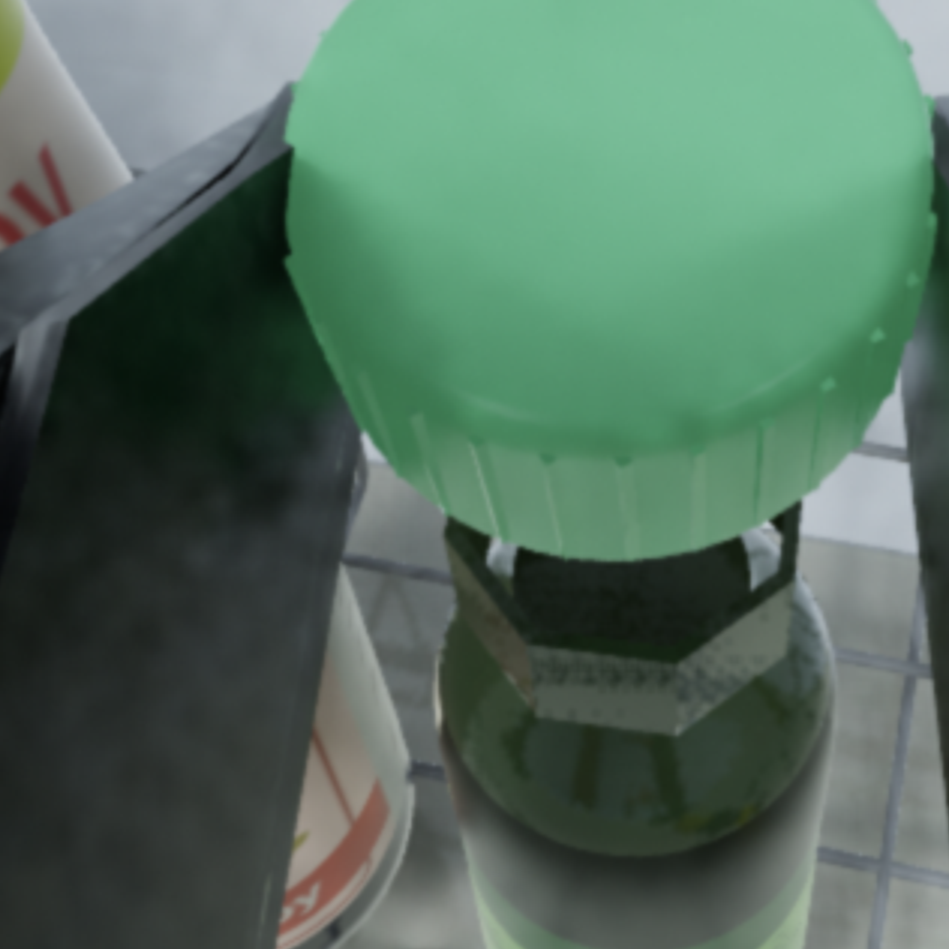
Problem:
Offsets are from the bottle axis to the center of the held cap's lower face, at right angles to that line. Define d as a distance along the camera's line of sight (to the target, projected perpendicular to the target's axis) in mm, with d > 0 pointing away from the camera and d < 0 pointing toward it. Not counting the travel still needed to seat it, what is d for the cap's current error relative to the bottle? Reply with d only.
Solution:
-8
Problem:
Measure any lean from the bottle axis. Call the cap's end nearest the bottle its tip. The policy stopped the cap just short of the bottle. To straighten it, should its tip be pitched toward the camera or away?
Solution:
Its tip should be pitched toward the camera.
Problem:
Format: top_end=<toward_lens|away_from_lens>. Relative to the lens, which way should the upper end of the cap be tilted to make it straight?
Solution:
top_end=away_from_lens
